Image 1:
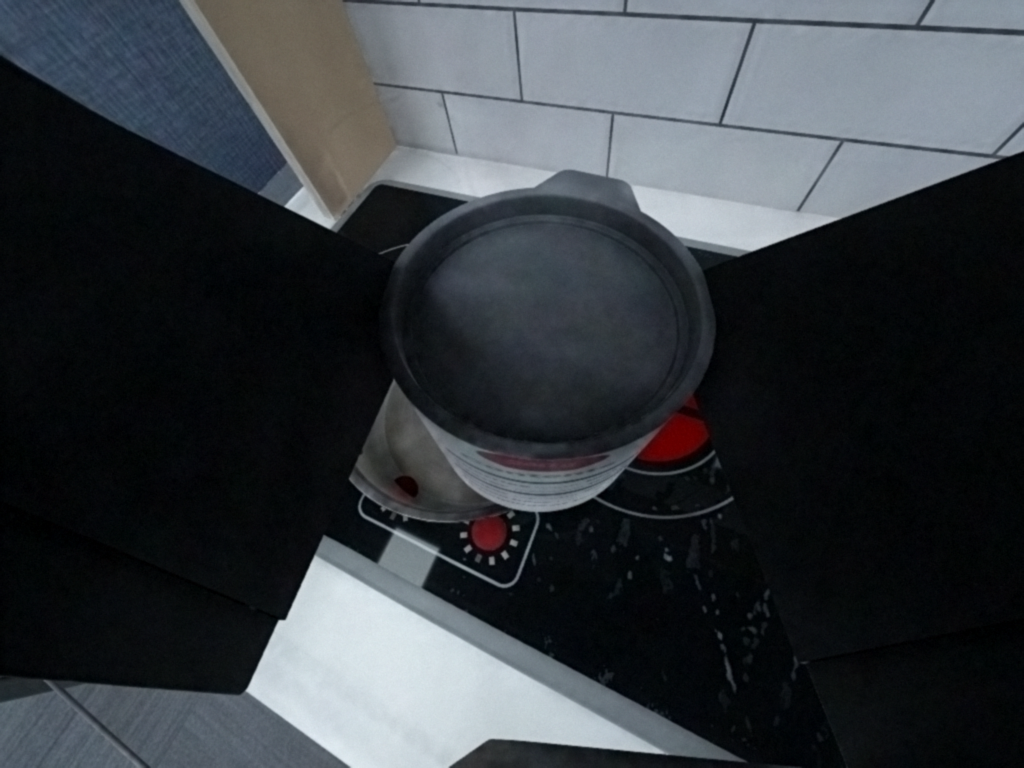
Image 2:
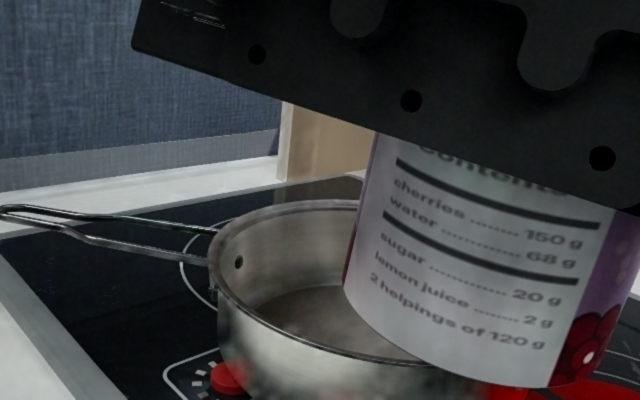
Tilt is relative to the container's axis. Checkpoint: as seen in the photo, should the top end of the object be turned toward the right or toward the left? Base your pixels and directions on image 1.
left
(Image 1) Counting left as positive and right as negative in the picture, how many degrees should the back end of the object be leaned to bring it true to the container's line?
5°
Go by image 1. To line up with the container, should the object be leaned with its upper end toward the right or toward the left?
Its upper end should be leaned toward the left.
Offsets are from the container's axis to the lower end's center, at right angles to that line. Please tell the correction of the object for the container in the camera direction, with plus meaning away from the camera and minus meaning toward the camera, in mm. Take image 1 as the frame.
+23.1 mm
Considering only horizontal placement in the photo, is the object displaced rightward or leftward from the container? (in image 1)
It's displaced rightward.
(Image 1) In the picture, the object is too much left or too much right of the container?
Too much right
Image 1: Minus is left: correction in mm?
-20.5 mm
